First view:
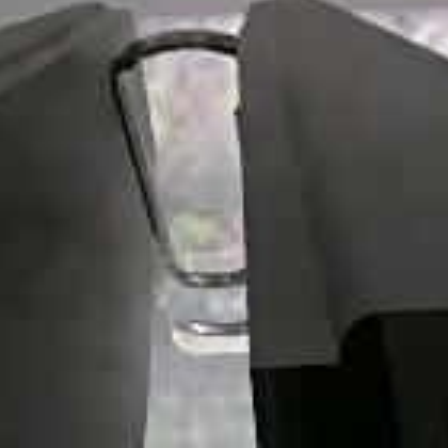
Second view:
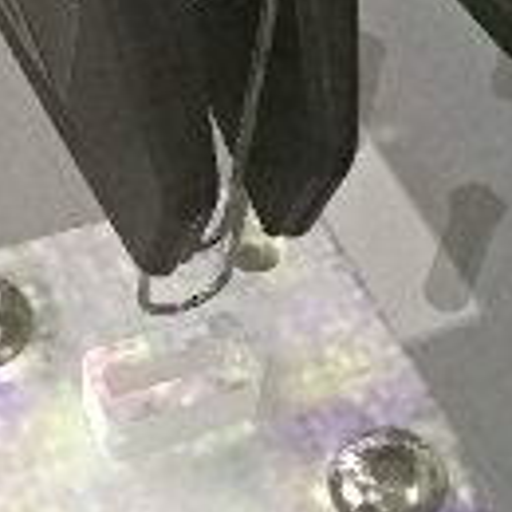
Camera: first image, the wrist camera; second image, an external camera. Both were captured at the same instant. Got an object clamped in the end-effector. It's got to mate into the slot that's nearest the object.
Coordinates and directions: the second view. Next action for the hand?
Tilt the object's tail end 3° to the left and 3° away from the viewer, pivoting on its lower end. Move the object 4.7 mm toward the viewer. Then push it straight in.

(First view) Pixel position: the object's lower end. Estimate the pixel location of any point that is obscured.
(233, 332)

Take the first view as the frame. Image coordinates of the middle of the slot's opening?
(269, 264)

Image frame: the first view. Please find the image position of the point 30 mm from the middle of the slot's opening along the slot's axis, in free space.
(258, 48)

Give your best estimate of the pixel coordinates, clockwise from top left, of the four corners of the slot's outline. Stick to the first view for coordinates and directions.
(188, 248), (350, 243), (352, 280), (188, 286)

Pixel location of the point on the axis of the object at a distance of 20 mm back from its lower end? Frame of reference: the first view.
(202, 189)

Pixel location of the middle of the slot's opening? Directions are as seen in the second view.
(172, 365)

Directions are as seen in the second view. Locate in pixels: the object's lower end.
(181, 310)

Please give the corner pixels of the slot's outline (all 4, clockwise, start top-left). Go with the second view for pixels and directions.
(104, 372), (228, 334), (239, 358), (114, 397)

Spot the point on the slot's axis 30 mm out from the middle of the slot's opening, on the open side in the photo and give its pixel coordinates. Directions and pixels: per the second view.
(187, 75)

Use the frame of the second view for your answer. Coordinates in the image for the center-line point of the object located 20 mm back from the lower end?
(209, 143)

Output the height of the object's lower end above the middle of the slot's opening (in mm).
0.7

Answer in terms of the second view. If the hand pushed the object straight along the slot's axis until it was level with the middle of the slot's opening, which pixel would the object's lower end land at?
(180, 315)

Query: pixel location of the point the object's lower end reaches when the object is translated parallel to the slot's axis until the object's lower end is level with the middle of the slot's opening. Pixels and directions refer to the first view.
(233, 335)
